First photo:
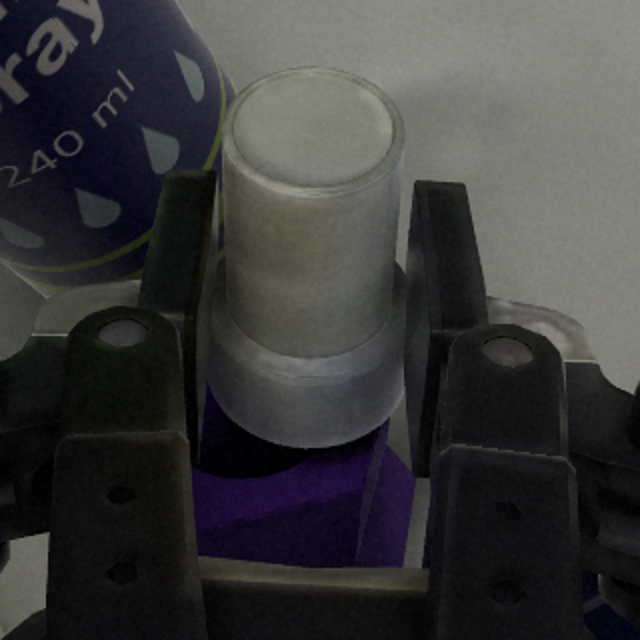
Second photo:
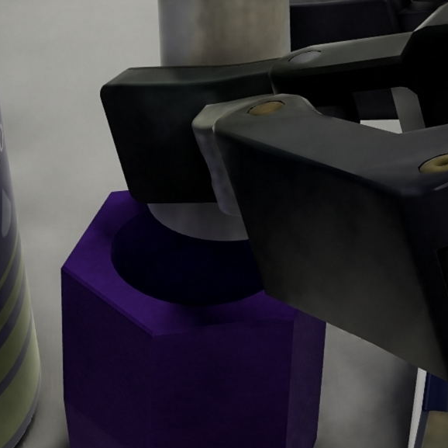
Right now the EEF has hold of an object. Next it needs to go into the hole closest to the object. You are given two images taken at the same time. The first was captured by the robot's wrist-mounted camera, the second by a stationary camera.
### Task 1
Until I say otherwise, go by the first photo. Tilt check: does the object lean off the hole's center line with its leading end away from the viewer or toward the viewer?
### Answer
Toward
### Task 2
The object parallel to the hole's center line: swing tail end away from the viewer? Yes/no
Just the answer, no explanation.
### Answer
No
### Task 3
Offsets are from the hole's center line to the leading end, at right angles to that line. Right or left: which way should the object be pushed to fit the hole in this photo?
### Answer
It should be pushed to the left.
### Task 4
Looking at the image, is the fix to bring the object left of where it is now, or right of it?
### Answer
The fix is to bring it left.
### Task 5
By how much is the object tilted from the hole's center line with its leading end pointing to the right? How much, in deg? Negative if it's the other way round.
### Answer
0
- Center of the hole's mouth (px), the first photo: [242, 385]
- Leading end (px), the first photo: [307, 363]
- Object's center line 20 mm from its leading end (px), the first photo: [310, 274]
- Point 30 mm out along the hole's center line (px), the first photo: [237, 266]
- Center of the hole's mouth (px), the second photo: [198, 251]
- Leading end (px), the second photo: [229, 196]
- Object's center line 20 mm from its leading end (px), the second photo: [226, 95]
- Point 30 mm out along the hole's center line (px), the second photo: [202, 103]
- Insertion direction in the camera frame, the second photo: [-0.04, 0.80, 0.60]
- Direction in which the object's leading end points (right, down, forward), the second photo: [0.03, 0.82, 0.57]
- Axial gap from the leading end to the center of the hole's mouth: 6 mm
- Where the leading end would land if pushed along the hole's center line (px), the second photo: [228, 226]
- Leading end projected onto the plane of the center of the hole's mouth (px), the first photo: [306, 386]
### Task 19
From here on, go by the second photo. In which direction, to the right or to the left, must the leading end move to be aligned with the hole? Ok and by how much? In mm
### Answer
Left, 5 mm
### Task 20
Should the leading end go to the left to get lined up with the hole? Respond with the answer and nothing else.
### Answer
Yes
